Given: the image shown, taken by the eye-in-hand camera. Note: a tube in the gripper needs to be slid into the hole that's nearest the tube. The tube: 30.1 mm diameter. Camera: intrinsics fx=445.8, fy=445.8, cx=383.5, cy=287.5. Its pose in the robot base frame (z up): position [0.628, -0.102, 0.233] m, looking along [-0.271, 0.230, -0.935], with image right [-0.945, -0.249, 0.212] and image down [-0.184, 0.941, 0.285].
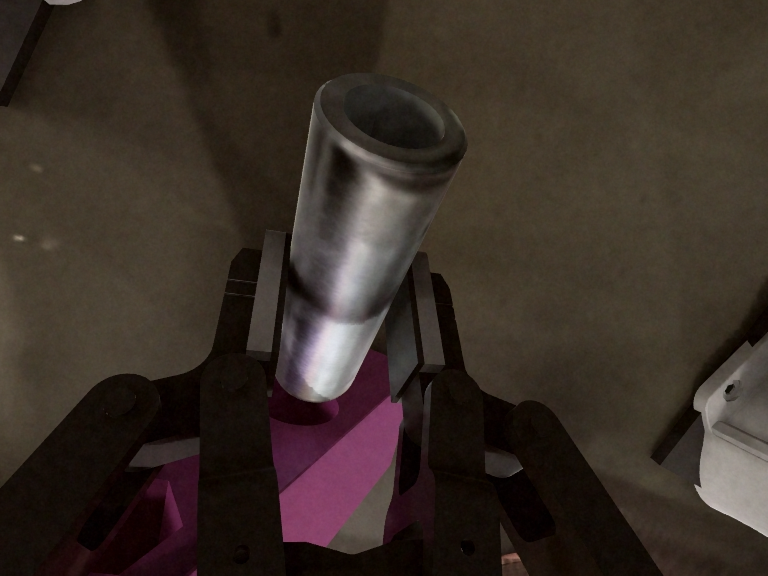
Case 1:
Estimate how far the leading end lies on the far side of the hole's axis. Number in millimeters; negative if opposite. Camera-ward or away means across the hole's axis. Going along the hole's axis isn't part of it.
-6.3
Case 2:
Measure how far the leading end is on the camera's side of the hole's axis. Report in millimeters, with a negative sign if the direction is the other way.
6.3
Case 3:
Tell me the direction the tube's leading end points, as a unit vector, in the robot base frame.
[-0.07, 0.80, -0.60]
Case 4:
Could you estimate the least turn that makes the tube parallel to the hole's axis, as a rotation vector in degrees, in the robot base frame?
[37, 0, -4]
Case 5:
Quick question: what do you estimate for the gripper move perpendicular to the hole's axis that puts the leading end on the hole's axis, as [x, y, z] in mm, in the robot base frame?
[2.4, 0.0, -6.7]
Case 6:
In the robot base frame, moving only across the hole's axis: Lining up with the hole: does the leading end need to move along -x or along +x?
+x
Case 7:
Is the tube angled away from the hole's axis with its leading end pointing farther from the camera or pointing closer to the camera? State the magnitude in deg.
Farther, 37°
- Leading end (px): x=315, y=363
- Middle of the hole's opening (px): x=297, y=400
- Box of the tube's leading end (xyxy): [272, 328, 356, 403]
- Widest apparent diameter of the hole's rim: 86 px
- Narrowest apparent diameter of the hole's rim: 44 px
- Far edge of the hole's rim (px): x=302, y=381
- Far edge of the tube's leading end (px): x=324, y=329
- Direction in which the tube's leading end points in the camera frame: [-0.26, 0.59, 0.76]
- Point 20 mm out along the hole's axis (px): x=308, y=353
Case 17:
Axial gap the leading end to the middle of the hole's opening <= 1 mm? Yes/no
No
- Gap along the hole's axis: 19.5 mm
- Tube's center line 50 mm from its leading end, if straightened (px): x=347, y=229
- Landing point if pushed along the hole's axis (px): x=304, y=411
